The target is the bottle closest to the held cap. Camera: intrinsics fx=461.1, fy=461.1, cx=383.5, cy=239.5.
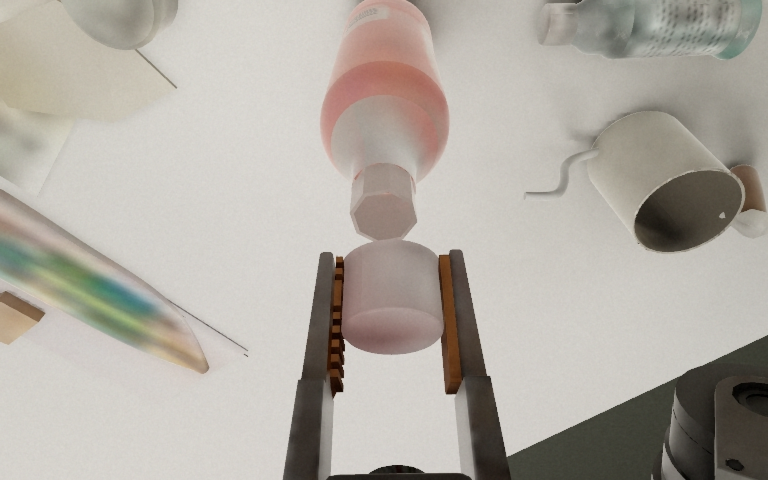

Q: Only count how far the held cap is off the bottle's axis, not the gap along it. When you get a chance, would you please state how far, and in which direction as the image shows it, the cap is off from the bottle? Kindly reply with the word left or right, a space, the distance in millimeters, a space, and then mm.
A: right 2.4 mm
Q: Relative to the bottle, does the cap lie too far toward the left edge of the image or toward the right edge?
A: It lies too far toward the right edge.
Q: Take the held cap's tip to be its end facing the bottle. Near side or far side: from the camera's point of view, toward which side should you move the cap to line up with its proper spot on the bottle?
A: Near side
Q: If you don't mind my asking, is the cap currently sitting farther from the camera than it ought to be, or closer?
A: farther
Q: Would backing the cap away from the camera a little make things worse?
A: Yes
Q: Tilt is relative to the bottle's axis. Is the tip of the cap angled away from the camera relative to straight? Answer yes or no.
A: no
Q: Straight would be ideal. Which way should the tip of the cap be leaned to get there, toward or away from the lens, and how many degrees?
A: Away from the lens, 13.8°
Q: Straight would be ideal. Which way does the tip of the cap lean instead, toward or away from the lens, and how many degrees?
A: Toward the lens, 13.8°
